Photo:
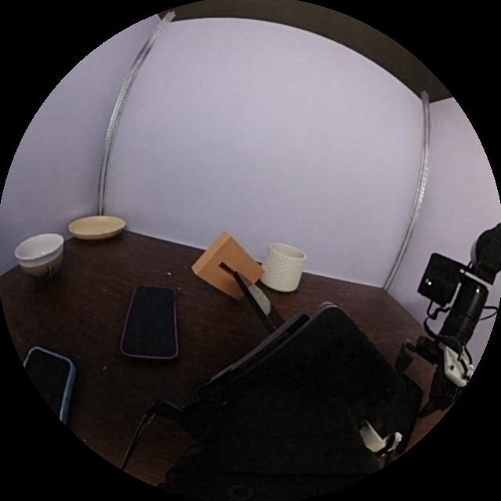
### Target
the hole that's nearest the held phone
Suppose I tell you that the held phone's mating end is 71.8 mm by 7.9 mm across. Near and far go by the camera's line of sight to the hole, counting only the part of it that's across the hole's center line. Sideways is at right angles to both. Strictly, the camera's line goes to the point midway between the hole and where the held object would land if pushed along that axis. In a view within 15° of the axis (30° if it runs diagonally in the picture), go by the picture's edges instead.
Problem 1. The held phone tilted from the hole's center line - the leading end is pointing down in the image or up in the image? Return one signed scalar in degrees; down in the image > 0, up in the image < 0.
-8
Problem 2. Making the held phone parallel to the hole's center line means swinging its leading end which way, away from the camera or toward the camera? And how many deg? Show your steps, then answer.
If it were straight, the held phone would be seen about 50° from end-on
It's seen about 44° from end-on
Its back end leans 50 - 44 = 6° toward the camera, so its leading end points away from the camera
Answer: toward, 6 deg
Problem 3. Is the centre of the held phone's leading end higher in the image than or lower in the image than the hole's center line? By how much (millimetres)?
higher, 6.8 mm
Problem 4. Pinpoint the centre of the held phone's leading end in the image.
(246, 281)
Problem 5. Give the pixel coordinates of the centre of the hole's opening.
(233, 274)
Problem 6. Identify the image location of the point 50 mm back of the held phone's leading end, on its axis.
(261, 302)
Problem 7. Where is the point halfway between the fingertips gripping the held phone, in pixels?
(287, 351)
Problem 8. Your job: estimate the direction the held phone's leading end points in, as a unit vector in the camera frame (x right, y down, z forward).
[-0.41, -0.44, 0.80]
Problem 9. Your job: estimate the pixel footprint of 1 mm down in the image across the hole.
0.6
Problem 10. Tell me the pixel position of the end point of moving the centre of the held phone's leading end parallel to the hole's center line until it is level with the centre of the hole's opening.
(237, 272)
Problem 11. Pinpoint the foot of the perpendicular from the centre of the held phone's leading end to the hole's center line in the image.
(243, 284)
